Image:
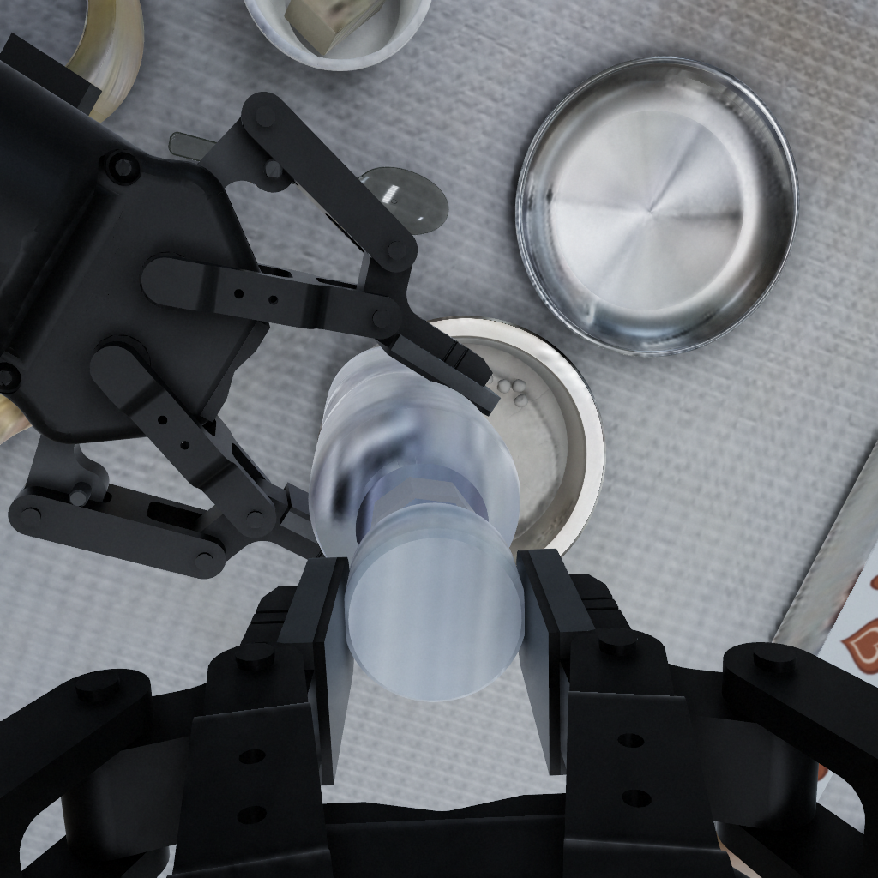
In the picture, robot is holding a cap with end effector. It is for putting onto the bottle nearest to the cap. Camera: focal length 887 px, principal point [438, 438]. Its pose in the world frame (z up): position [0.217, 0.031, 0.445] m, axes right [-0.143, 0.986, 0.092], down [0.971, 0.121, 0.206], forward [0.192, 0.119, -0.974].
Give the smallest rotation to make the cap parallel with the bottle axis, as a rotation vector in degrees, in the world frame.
[-3, -1, 0]

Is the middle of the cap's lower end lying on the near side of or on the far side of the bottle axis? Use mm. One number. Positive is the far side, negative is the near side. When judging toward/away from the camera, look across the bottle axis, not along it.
-3.4

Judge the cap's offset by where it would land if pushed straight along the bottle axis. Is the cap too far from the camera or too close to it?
Too close to the camera, by 3.4 mm.

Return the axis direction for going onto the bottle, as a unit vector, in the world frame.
[0.00, 0.00, -1.00]

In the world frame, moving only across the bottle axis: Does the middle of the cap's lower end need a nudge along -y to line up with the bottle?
No

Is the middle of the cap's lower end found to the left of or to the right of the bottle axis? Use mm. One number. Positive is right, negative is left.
-0.6

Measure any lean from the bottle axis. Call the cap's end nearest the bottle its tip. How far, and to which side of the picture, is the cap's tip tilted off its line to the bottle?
4° to the right

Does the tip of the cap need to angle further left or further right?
Further left
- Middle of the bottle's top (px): [427, 547]
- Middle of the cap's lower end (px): [433, 584]
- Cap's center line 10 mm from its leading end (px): [434, 605]
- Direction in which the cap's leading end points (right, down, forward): [-0.03, -0.21, 0.98]
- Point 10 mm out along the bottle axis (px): [431, 563]
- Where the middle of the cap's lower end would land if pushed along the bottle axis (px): [421, 533]
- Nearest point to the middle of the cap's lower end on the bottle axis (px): [440, 600]
